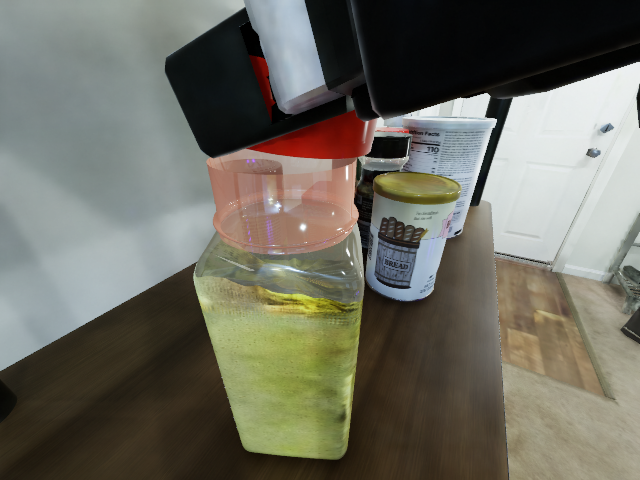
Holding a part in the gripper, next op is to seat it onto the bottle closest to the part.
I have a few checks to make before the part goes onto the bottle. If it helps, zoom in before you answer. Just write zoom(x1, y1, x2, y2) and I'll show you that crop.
zoom(90, 10, 400, 320)
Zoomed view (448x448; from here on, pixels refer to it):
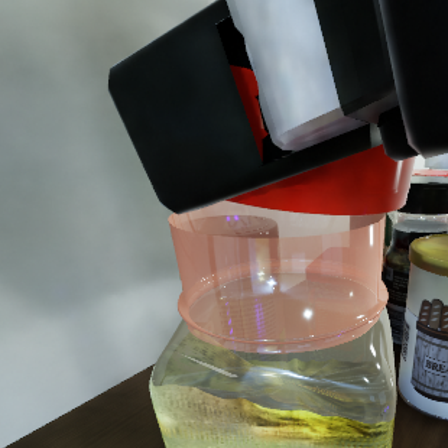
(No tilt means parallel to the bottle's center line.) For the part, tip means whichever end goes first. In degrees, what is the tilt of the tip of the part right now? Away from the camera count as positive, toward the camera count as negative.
+4.0°
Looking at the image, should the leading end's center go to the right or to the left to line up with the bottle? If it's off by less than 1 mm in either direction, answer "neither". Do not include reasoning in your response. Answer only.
left
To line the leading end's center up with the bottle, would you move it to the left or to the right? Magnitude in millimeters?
2 mm left
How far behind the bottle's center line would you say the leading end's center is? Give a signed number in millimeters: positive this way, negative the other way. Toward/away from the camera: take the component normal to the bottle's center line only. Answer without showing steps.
+5
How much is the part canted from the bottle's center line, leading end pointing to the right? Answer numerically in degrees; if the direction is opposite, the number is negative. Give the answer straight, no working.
-7.8
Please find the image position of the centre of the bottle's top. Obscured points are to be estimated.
(285, 287)
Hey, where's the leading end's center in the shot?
(289, 182)
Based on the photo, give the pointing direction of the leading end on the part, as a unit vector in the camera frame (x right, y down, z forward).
[-0.14, 0.84, 0.52]
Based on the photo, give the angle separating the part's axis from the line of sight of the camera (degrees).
79.9
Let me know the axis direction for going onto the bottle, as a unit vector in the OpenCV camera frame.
[0.00, 0.88, 0.48]
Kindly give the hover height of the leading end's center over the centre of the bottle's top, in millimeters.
24
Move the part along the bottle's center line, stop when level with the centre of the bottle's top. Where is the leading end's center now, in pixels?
(294, 280)
